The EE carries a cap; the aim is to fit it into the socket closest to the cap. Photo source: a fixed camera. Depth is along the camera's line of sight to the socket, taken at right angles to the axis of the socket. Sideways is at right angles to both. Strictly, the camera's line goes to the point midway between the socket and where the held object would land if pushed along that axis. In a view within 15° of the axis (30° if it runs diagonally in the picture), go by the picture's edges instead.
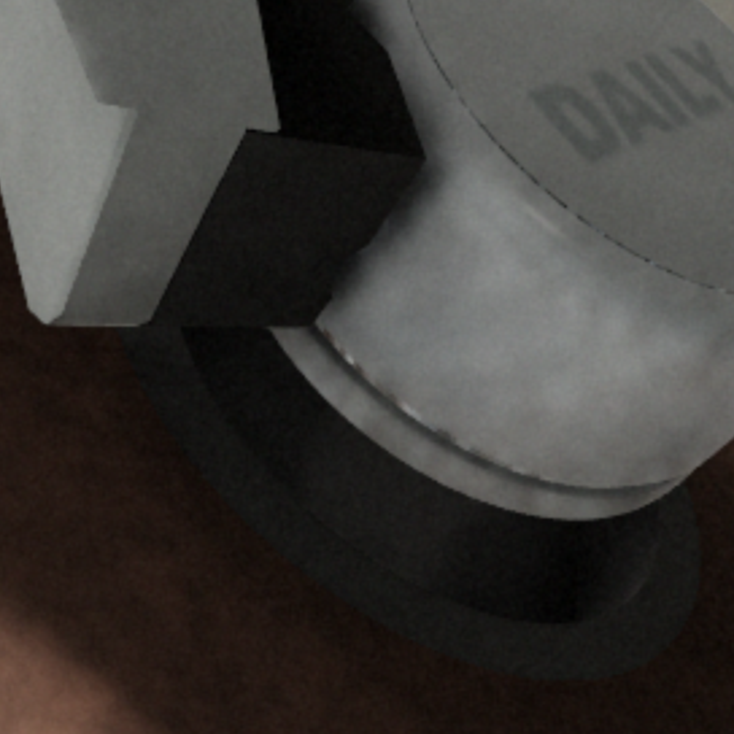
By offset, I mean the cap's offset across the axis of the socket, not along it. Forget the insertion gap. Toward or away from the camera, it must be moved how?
Away from the camera
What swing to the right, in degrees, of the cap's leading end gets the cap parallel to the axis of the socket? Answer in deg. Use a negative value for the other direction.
-1
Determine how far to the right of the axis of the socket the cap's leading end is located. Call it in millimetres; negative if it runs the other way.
-1.9
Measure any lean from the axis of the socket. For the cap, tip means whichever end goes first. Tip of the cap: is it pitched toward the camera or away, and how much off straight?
Away, 10°
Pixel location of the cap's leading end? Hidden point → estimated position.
[487, 288]
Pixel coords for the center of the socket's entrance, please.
[443, 381]
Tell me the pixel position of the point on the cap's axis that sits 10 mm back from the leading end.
[561, 190]
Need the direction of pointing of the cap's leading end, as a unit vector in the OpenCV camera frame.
[-0.49, 0.47, 0.74]
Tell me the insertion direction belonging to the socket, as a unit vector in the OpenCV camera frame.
[-0.57, 0.56, 0.61]
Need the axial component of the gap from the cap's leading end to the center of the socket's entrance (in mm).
9.3
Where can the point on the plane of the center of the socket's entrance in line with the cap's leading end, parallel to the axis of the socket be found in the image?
[420, 372]
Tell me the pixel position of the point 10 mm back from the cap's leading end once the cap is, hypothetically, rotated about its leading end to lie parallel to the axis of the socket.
[571, 183]
